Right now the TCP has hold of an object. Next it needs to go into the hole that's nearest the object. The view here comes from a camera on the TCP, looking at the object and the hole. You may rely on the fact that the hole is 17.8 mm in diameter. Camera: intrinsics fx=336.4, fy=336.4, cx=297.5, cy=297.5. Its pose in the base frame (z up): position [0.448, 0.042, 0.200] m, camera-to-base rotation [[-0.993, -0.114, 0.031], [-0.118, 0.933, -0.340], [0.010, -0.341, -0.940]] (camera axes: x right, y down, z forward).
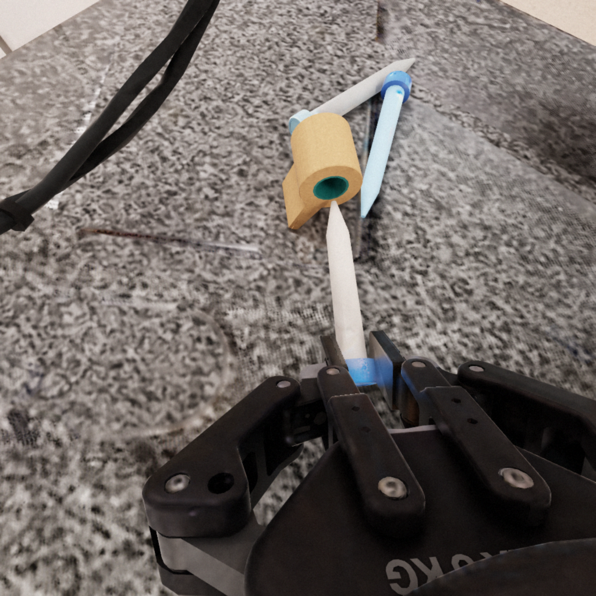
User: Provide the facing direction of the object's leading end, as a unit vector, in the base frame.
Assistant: [0.18, -0.98, 0.00]

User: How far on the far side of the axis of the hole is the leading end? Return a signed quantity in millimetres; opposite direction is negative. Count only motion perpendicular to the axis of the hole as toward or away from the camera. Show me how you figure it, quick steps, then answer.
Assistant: Leading end at x=333, y=202, hole at x=330, y=188
Gap along the axis ≈ 3.7 mm
Pushed straight in, it lands at x=332, y=197
Its miss has a component of 8.8 px farther from the camera
Scale that way ≈ 1.04 px/mm
Offset = 8.8 / 1.04 = 8.5 mm
Final answer: 8.5

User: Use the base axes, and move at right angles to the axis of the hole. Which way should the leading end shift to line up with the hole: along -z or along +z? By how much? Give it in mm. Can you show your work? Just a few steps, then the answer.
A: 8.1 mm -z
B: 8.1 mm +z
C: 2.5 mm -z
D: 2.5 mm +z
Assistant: Move right ≈ 0.0 mm, along [-0.94, -0.25, 0.23]
Move farther from the camera ≈ -8.4 mm, along [-0.22, -0.06, -0.97]
z: 0.0 × 0.23 + -8.4 × -0.97 = 8.1 mm
Final answer: B

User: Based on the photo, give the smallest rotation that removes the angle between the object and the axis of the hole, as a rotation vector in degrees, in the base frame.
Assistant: [0, 0, 4]
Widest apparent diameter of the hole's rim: 32 px
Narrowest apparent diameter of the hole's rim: 19 px
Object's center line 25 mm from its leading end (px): x=338, y=239
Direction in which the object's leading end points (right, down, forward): [-0.06, -0.94, 0.34]
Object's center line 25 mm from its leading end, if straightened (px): x=341, y=238
